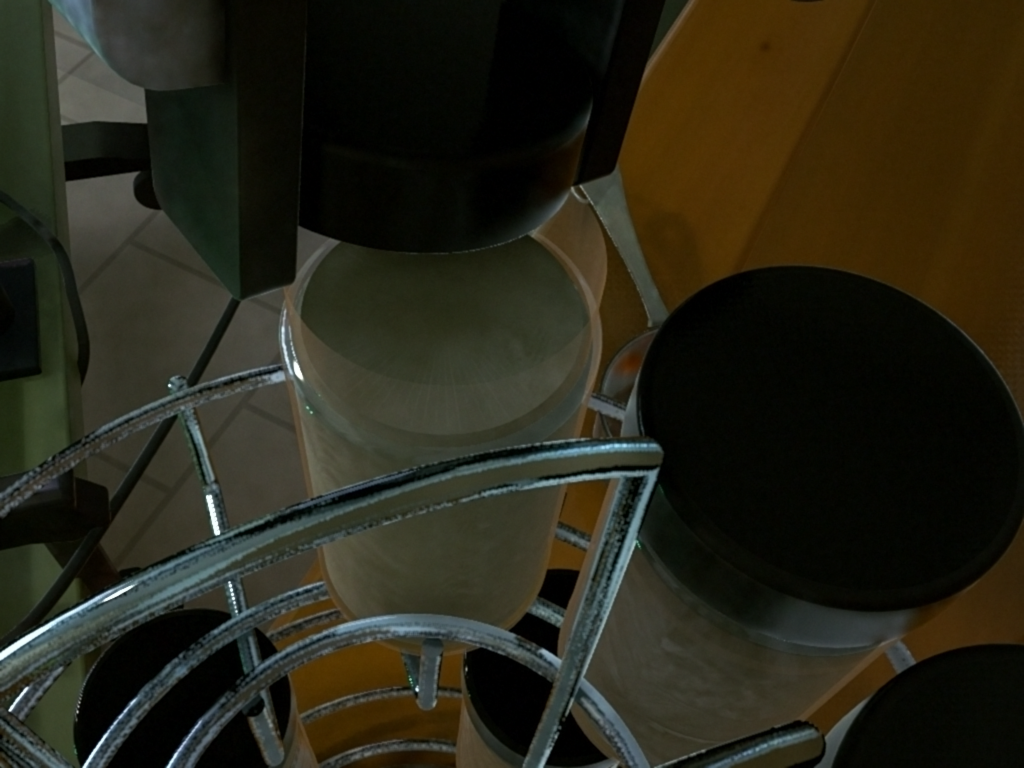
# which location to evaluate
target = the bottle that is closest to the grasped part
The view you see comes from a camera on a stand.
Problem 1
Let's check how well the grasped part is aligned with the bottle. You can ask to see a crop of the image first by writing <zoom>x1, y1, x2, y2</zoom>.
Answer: <zoom>110, 0, 720, 610</zoom>
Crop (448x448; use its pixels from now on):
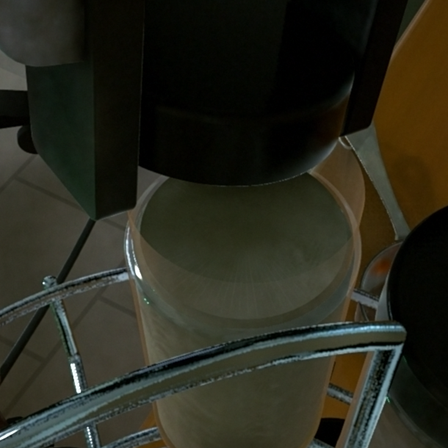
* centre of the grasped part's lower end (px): (212, 104)
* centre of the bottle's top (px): (244, 229)
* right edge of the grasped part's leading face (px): (339, 120)
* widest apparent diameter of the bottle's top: 206 px
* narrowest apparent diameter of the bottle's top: 165 px
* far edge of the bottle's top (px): (243, 151)
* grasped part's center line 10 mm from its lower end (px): (218, 52)
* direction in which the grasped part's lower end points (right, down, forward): [-0.18, 0.70, 0.69]
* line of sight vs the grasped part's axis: 58°
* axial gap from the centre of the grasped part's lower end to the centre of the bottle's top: 0.0168 m
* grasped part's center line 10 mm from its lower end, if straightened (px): (211, 59)
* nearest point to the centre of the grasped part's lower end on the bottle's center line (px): (246, 167)
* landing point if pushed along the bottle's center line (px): (213, 169)

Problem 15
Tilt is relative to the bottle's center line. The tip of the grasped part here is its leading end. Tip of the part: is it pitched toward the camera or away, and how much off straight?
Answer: Toward, 12°

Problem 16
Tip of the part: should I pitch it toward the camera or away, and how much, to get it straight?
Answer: Away, 12°

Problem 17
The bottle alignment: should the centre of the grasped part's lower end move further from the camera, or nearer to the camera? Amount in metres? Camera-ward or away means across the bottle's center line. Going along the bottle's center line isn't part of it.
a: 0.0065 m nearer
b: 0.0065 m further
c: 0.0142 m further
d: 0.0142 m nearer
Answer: d

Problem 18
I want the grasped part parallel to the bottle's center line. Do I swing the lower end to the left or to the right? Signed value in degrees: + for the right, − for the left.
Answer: 7

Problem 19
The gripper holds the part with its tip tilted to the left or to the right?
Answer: The tip is tilted to the left.
